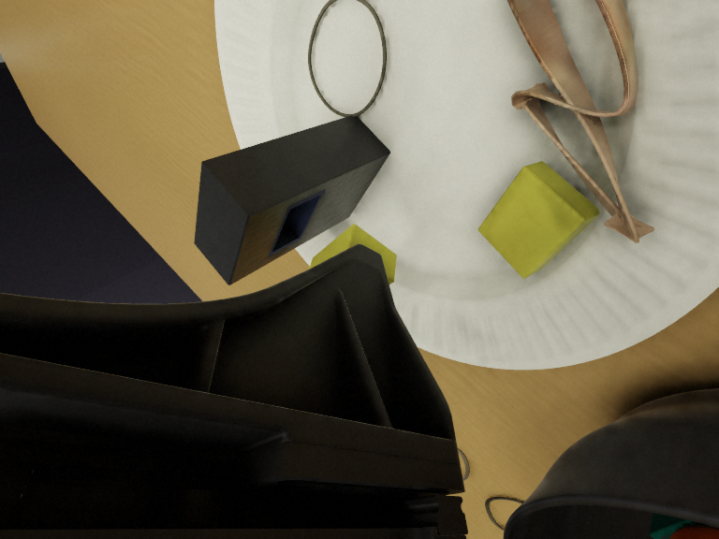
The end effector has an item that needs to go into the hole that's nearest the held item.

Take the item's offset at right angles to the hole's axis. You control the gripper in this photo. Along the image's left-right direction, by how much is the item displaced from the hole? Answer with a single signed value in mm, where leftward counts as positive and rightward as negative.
-2.5 mm

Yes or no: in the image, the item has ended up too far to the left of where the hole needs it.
No

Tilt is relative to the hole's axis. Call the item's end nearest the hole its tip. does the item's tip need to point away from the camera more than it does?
yes

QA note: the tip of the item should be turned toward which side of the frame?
Right

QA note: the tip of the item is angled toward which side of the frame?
Left
